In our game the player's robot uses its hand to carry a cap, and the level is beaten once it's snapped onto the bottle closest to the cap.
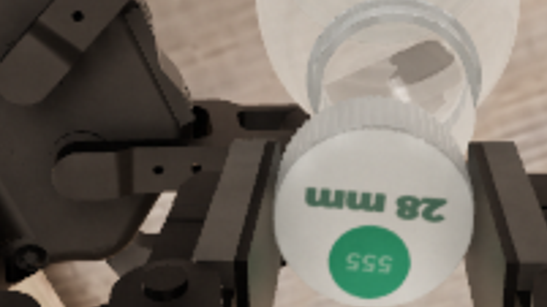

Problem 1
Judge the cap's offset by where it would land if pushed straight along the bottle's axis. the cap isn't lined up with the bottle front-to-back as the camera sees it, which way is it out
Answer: back, away from the camera
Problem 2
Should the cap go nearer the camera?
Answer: Yes
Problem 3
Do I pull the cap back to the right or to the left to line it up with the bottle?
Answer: right
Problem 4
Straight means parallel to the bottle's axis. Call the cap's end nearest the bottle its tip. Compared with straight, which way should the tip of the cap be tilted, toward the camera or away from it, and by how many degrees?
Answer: Toward the camera, 8°
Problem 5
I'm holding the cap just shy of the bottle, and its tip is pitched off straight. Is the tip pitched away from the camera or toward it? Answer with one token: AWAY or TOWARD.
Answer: AWAY
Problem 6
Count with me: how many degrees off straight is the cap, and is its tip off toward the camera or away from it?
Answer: 8 degrees, away from the camera.
